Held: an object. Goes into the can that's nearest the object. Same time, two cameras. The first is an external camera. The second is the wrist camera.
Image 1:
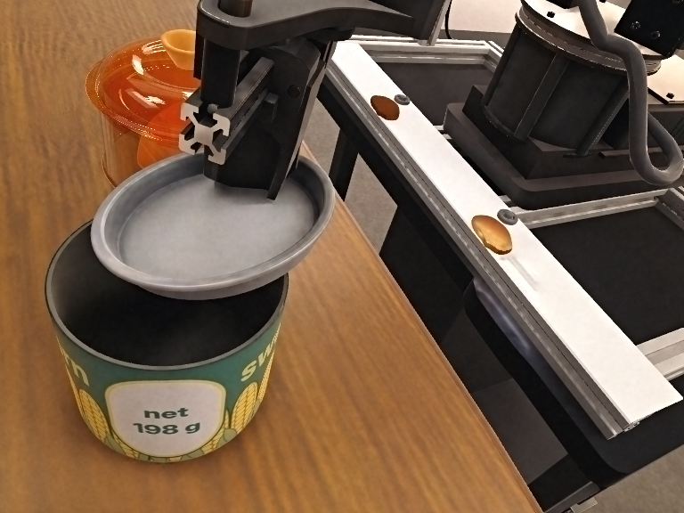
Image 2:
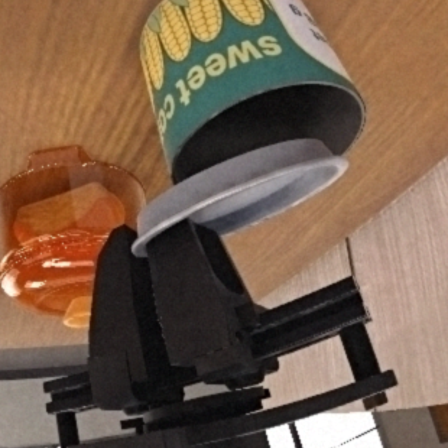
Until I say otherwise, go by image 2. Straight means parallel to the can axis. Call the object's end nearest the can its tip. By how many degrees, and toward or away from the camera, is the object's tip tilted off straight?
15 degrees, toward the camera.
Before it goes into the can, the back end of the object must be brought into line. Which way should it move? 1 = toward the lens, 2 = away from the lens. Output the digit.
1
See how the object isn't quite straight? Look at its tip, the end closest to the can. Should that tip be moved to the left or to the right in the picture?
Right
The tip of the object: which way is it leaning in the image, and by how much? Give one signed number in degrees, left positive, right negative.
3°
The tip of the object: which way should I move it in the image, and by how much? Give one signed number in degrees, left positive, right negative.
-3°
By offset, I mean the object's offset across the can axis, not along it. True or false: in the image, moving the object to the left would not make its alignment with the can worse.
False
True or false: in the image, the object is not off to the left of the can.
False
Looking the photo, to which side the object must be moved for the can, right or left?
Right
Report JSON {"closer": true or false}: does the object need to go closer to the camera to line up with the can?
{"closer": false}
